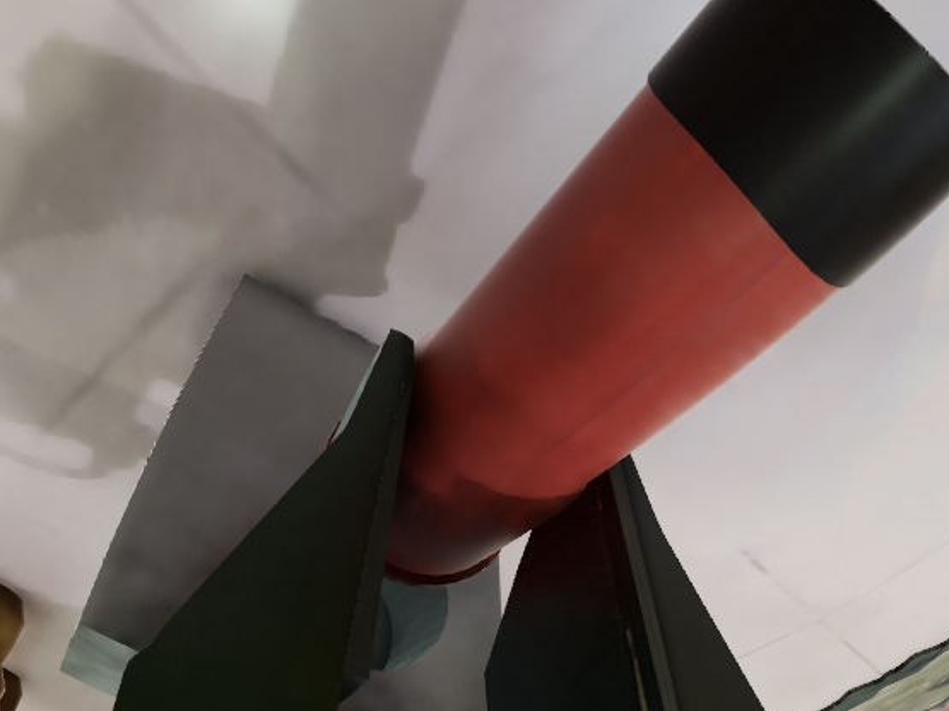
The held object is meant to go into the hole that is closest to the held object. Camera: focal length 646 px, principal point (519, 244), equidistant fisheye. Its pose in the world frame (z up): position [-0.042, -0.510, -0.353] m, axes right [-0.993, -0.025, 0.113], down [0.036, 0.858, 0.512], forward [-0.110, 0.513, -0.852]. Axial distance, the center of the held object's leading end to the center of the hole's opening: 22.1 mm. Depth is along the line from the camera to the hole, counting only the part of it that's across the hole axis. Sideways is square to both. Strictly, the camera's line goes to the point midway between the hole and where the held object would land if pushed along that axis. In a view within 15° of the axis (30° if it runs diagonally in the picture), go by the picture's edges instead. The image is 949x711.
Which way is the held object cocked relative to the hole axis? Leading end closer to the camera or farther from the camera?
farther

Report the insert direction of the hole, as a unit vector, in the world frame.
[0.60, 0.80, 0.00]

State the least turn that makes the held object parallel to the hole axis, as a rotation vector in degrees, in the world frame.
[12, -9, -9]

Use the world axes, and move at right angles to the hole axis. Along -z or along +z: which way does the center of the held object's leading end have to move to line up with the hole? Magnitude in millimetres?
+z, 12 mm

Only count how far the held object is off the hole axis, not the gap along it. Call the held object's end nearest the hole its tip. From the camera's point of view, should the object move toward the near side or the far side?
Toward the near side.

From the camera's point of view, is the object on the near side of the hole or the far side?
The far side.

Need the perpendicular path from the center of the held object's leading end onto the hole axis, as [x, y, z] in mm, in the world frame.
[1.9, -1.5, 12.0]

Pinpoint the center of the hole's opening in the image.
(359, 571)

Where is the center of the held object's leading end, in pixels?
(417, 489)

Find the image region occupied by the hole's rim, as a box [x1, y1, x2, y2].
[259, 482, 448, 669]

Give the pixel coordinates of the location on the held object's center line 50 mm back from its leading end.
(532, 388)

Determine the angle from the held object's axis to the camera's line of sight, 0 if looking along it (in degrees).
31°

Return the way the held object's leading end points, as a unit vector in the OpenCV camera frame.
[-0.50, 0.62, 0.60]

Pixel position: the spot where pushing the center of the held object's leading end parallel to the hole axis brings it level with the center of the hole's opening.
(370, 533)
